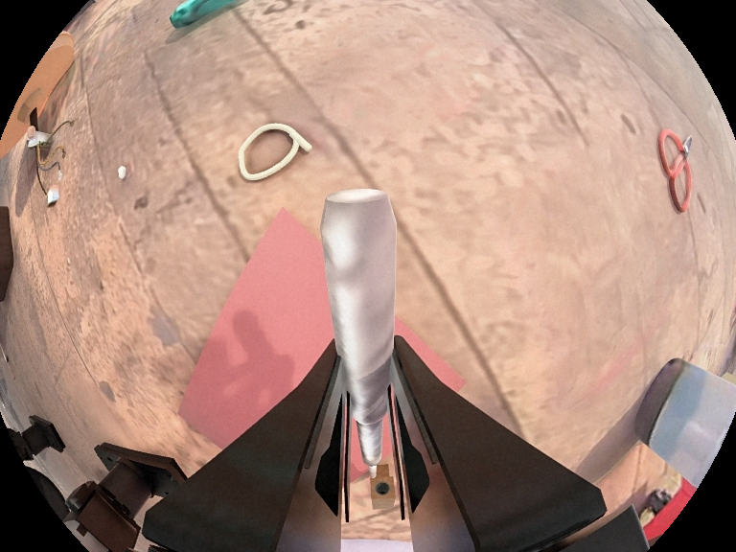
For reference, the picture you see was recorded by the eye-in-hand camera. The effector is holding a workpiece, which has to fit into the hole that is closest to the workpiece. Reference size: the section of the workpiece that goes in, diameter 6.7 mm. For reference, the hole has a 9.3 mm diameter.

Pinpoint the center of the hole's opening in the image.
[382, 488]
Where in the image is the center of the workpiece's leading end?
[373, 475]
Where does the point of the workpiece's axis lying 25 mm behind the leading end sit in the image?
[372, 463]
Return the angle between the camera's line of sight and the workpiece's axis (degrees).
17.6
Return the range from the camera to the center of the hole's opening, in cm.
20.7 cm
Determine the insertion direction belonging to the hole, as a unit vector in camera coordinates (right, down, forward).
[0.03, 0.86, 0.51]
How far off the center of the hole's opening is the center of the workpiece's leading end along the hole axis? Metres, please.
Can't tell exactly when looking along the axis: probably 0.0070 to 0.0290 m. A side view would help.
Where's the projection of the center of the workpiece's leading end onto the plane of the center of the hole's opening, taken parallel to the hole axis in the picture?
[373, 479]
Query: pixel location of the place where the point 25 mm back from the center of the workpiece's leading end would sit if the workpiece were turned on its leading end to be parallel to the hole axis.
[372, 463]
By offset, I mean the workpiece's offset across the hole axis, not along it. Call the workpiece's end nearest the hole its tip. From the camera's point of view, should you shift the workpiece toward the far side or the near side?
The near side
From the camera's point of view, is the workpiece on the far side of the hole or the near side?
The far side
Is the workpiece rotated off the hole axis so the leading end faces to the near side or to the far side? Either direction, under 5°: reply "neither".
neither
